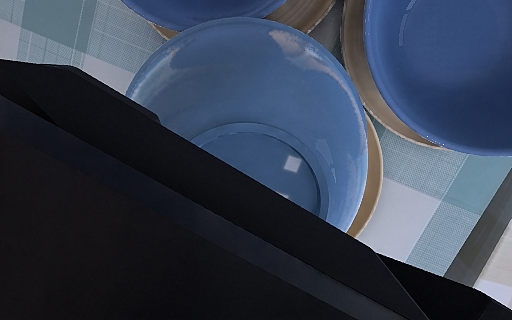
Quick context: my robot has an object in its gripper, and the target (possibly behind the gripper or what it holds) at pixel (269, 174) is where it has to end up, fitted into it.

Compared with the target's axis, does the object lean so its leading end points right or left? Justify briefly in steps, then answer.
Leading end at (244, 152)
30 mm back along its center line: (244, 165)
If it were straight, that would be at (234, 162)
The difference has a component of 9.3 px right
At about 1.65 px/mm, that's 9.3 / 1.65 = 5.6 mm
Its back end leans asin(5.6 / 30) = 11° that way, so its leading end points left
Answer: Left

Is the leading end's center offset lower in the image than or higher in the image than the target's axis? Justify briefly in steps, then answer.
Leading end at (244, 152), target at (269, 174)
Gap along the axis ≈ 67.0 mm
Pushed straight in, it lands at (257, 137)
Its miss has a component of 37.4 px up in the image
Scale that way ≈ 1.08 px/mm
Offset = 37.4 / 1.08 = 34.6 mm
Answer: Higher

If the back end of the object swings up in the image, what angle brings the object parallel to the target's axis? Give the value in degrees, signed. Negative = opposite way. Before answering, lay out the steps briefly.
Leading end at (244, 152)
30 mm back along its center line: (244, 165)
If it were straight, that would be at (234, 162)
The difference has a component of 2.8 px down in the image
At about 1.63 px/mm, that's 2.8 / 1.63 = 1.7 mm
Its back end leans asin(1.7 / 30) = 3° that way, so its leading end points up in the image
Answer: 3

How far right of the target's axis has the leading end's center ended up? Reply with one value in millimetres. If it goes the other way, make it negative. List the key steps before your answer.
Leading end at (244, 152), target at (269, 174)
Gap along the axis ≈ 67.0 mm
Pushed straight in, it lands at (257, 137)
Its miss has a component of 11.7 px left
Scale that way ≈ 1.1 px/mm
Offset = 11.7 / 1.1 = 10.6 mm
Answer: -10.6
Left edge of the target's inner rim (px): (168, 170)
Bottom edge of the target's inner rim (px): (268, 269)
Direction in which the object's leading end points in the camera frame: [-0.04, -0.28, 0.96]
